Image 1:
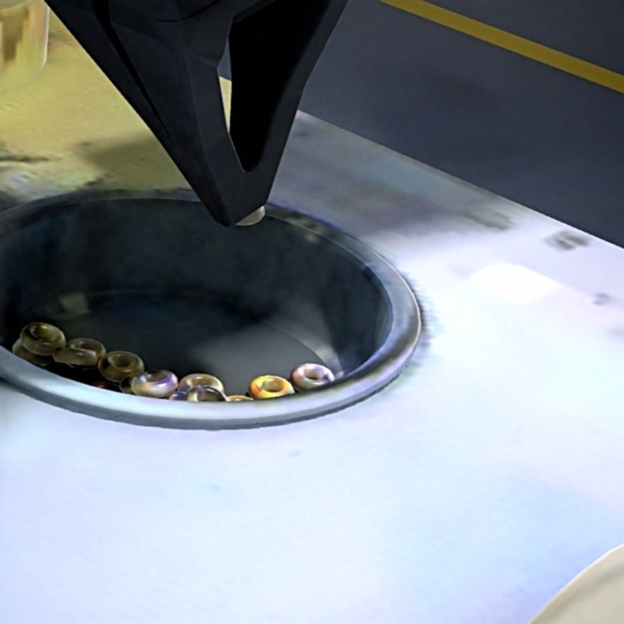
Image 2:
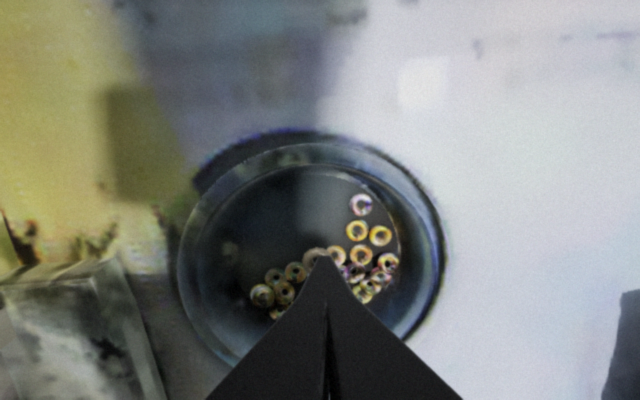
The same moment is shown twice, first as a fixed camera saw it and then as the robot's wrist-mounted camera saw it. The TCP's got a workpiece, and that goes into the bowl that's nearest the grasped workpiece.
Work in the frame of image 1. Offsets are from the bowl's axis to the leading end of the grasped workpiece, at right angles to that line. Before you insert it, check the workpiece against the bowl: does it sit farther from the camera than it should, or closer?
Farther
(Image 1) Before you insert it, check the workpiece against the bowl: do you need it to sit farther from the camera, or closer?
Closer
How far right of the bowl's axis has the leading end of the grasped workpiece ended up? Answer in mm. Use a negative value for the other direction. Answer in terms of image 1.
+13.1
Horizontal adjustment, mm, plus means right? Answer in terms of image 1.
-13.1 mm
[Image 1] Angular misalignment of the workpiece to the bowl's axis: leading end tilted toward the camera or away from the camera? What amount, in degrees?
Away, 1°
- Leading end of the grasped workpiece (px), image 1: (241, 216)
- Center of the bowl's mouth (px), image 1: (179, 290)
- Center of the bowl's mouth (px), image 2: (315, 282)
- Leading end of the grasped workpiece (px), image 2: (317, 259)
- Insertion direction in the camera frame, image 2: [-0.03, -0.28, 0.96]
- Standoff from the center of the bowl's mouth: 15.1 mm
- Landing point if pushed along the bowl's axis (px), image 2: (316, 243)
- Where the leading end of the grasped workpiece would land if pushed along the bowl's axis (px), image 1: (235, 271)
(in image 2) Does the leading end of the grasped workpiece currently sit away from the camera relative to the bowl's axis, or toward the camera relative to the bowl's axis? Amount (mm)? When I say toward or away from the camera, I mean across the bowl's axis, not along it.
Toward, 18.4 mm
